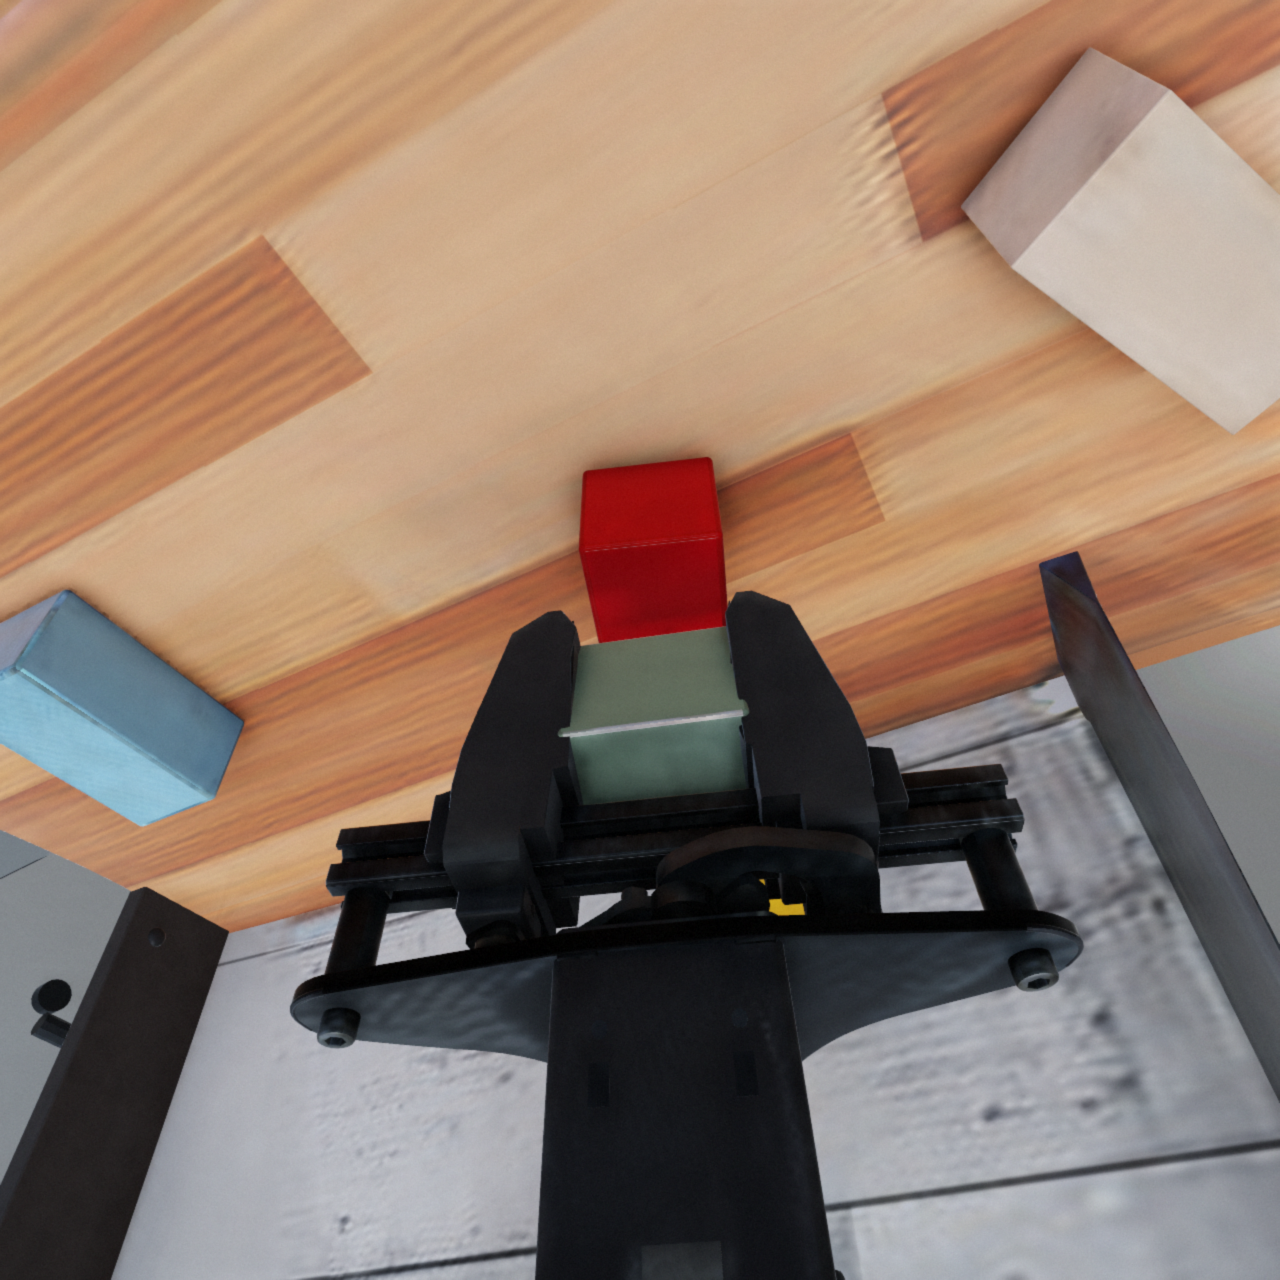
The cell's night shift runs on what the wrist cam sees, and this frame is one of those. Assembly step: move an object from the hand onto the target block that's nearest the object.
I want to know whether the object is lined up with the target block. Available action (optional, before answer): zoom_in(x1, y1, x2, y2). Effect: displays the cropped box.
zoom_in(360, 400, 890, 930)
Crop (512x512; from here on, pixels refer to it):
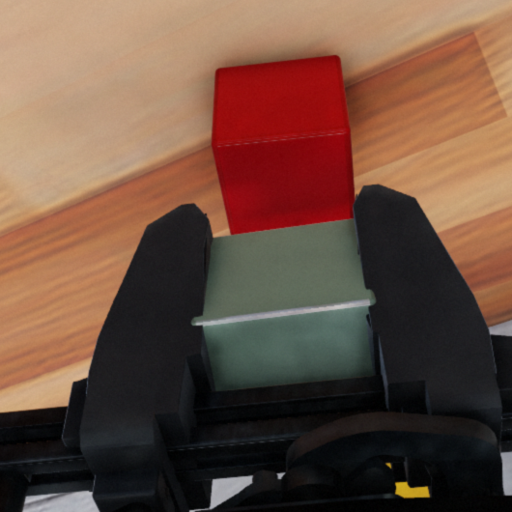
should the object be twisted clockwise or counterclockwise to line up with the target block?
clockwise
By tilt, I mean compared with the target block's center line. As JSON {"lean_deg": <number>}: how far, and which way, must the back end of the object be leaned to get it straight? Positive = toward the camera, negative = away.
{"lean_deg": -16}
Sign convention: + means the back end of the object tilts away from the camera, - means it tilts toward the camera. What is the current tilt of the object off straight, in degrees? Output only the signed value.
-16
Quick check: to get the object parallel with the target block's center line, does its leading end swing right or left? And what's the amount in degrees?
0 deg
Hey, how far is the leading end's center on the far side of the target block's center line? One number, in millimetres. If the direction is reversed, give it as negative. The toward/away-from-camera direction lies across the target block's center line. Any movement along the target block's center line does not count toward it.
-2.0
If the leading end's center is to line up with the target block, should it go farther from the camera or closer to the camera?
Farther
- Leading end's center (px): (291, 292)
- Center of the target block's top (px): (287, 188)
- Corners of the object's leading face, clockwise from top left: (203, 237), (358, 216), (373, 343), (230, 361)
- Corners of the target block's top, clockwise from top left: (209, 144), (351, 129), (357, 228), (231, 241)
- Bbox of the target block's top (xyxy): [209, 129, 357, 241]
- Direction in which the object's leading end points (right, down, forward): [0.00, -0.48, 0.88]
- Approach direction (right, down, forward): [-0.02, -0.70, 0.71]
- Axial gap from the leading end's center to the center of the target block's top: 32.6 mm
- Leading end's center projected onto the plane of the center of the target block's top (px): (286, 181)
